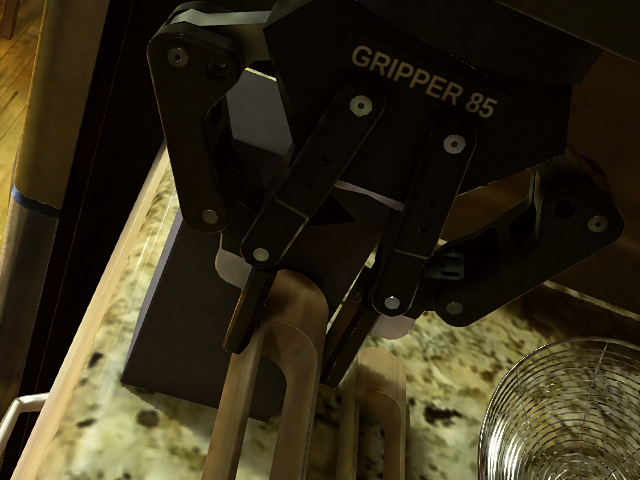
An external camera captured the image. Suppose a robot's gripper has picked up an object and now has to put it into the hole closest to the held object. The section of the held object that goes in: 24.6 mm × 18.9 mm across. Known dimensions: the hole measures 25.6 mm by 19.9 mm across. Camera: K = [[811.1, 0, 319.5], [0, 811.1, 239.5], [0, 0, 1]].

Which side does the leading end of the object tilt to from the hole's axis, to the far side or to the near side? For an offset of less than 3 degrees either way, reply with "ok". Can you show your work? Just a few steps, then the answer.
Leading end at (290, 289)
50 mm back along its center line: (269, 395)
If it were straight, that would be at (280, 399)
The difference has a component of 2.9 px to the near side
At about 2.02 px/mm, that's 2.9 / 2.02 = 1.4 mm
Its tail end leans asin(1.4 / 50) = 2° that way, so its leading end points to the far side
Answer: ok

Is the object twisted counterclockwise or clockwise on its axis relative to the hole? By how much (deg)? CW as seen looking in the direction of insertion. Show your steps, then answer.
Across its leading end, its midline runs from (276, 281) to (303, 297)
Matched to the hole, that would run from (275, 283) to (305, 294)
So it's rolled about 12° clockwise
Answer: 12 degrees clockwise

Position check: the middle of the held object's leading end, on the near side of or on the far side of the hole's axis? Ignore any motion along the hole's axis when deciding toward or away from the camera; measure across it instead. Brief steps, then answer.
Leading end at (290, 289), hole at (289, 287)
Gap along the axis ≈ 4.5 mm
Pushed straight in, it lands at (290, 280)
Its miss has a component of 6.5 px to the near side
Scale that way ≈ 1.98 px/mm
Offset = 6.5 / 1.98 = 3.3 mm
Answer: Near side

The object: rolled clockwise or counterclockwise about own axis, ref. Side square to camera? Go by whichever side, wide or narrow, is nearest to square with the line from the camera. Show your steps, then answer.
Across its leading end, its midline runs from (276, 281) to (303, 297)
Square to the camera, that would run from (274, 286) to (306, 292)
So it's rolled about 25° clockwise
Answer: Clockwise

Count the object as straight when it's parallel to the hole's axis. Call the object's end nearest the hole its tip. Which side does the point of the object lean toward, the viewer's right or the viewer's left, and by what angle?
The viewer's right, 4°

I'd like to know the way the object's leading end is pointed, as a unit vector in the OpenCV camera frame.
[0.10, -0.62, 0.78]
